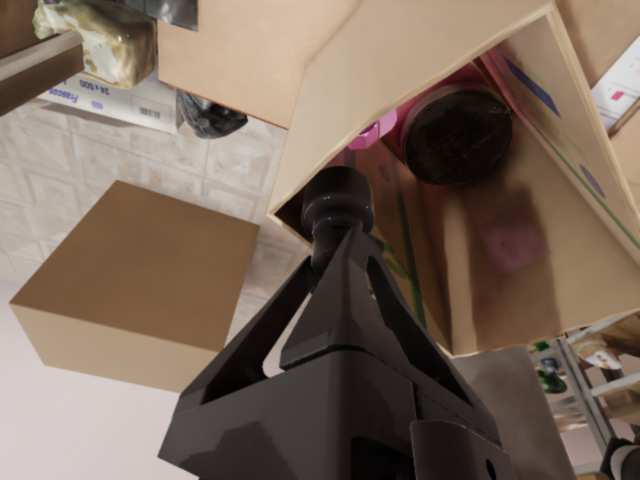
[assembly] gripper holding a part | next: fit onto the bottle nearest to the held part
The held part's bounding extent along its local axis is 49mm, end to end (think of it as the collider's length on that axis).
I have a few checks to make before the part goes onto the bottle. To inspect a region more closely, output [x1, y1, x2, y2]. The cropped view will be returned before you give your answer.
[230, 40, 460, 270]
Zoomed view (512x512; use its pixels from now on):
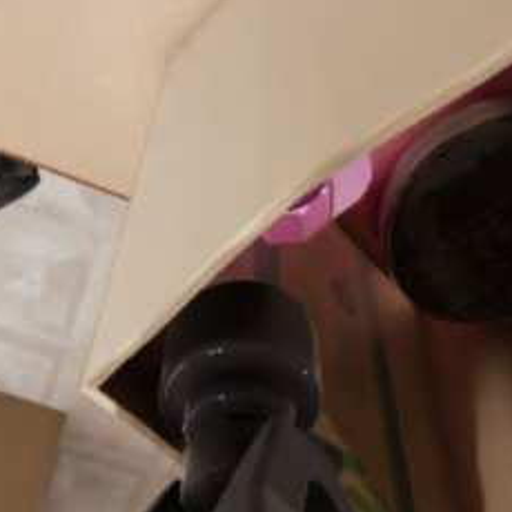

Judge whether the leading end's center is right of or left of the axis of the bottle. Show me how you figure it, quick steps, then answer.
Leading end at (242, 344), bottle at (285, 205)
Gap along the axis ≈ 65.5 mm
Pushed straight on, it lands at (251, 210)
Its miss has a component of 34.5 px left
Scale that way ≈ 3.38 px/mm
Offset = 34.5 / 3.38 = 10.2 mm
Answer: Left

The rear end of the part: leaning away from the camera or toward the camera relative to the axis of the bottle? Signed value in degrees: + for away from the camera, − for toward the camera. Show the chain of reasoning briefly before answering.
Leading end at (242, 344)
30 mm back along its center line: (238, 433)
If it were straight, that would be at (236, 433)
The difference has a component of 0.2 px toward the camera
At about 3.45 px/mm, that's 0.2 / 3.45 = 0.1 mm
Its rear end leans asin(0.1 / 30) = 0° that way
Answer: 0

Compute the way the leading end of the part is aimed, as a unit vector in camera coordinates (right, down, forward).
[0.06, -0.71, 0.70]
